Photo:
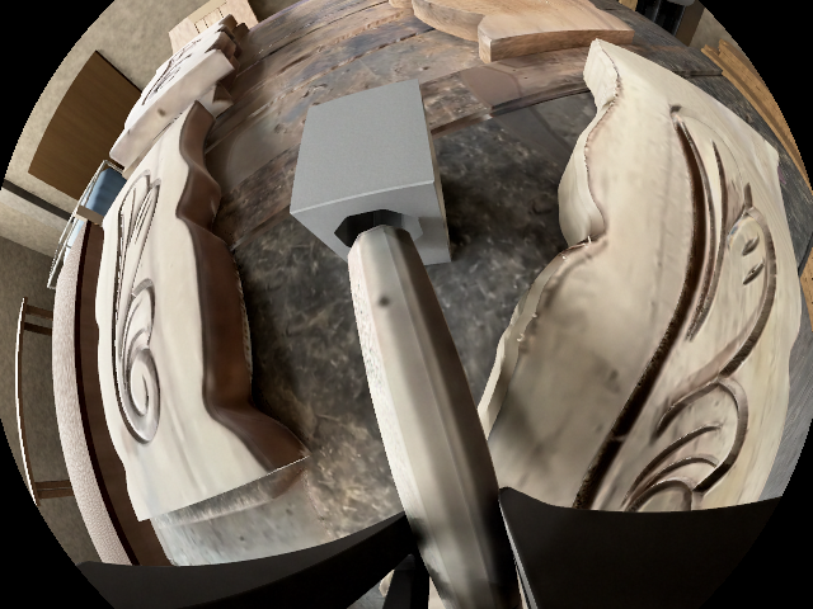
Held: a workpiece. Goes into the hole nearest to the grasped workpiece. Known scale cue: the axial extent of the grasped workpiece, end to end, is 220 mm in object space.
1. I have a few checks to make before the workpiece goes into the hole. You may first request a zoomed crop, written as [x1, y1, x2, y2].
[100, 90, 520, 510]
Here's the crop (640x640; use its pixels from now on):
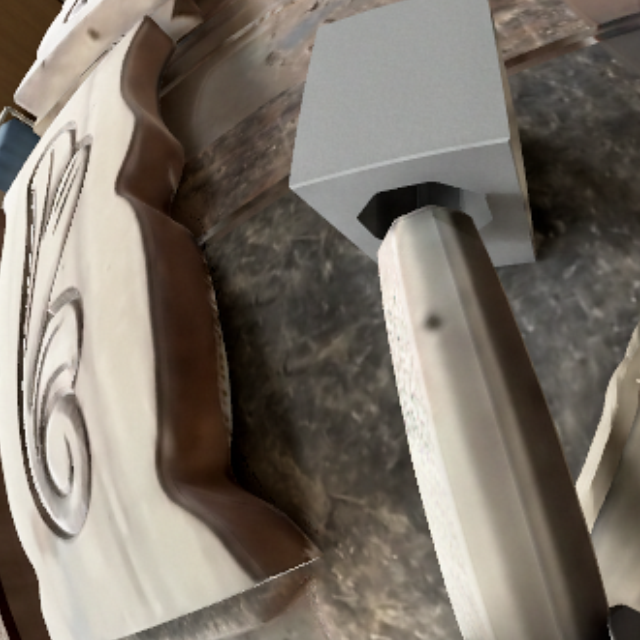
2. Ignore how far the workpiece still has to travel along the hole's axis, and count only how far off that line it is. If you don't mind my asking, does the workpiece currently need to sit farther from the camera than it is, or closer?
farther
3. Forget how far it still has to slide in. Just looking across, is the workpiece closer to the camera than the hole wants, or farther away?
closer
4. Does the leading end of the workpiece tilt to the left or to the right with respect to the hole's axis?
left
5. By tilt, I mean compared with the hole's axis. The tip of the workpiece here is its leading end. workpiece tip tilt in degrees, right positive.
-10
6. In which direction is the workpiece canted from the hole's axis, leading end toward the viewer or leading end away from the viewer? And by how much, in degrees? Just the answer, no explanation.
15° away
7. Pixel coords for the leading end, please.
(426, 234)
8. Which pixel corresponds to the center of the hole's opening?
(425, 218)
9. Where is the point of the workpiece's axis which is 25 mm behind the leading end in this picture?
(453, 329)
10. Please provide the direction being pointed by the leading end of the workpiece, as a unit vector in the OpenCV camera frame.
[-0.26, -0.85, 0.46]
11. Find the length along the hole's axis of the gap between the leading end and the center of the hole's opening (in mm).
5
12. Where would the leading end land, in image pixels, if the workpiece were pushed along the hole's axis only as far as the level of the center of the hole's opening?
(426, 214)
